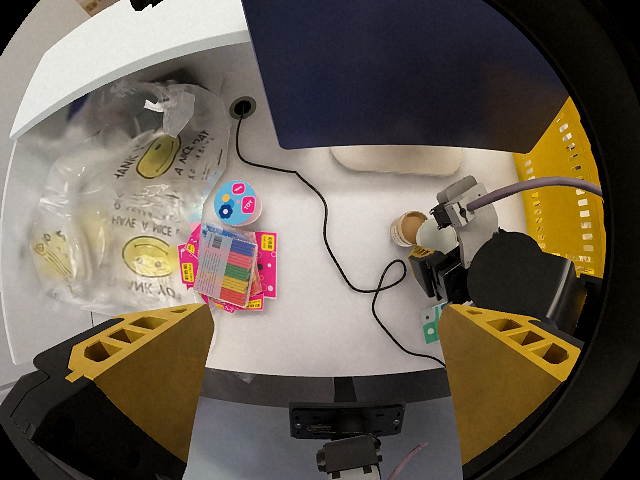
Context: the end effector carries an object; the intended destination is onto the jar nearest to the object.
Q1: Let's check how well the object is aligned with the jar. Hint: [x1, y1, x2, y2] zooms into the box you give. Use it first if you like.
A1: [370, 190, 470, 290]
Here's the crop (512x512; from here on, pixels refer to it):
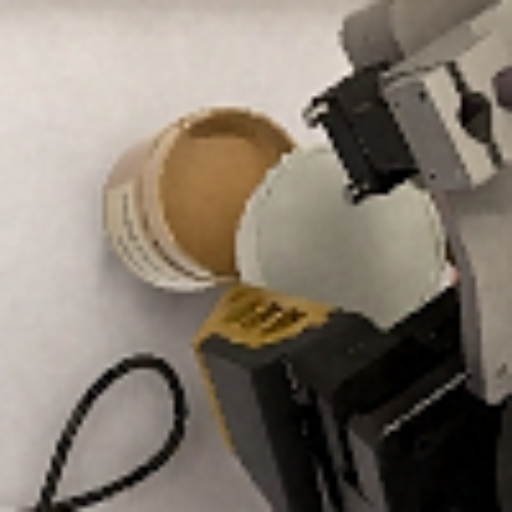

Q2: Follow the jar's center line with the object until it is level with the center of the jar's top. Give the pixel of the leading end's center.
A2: (299, 259)

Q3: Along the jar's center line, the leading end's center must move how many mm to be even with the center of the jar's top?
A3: Can't tell exactly from this far: probably 8 to 46 mm. A closer look would help.

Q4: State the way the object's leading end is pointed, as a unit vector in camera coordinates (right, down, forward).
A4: [0.14, 0.27, 0.95]

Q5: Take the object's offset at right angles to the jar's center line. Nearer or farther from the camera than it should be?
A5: farther

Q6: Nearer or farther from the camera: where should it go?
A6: nearer

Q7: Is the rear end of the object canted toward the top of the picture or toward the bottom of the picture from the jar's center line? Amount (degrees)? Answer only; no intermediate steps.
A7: Up, 13.8°

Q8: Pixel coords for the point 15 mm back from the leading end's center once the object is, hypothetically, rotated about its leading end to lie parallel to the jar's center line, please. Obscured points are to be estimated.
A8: (357, 251)

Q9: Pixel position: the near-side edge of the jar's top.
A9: (155, 207)

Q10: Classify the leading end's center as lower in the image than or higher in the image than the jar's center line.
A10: Lower

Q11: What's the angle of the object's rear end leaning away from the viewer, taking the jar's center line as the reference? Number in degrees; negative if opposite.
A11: -4.8

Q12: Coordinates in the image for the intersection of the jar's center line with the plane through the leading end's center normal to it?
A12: (266, 183)

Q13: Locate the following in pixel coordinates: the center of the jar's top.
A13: (235, 192)

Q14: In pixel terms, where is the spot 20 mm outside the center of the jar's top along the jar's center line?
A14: (261, 185)
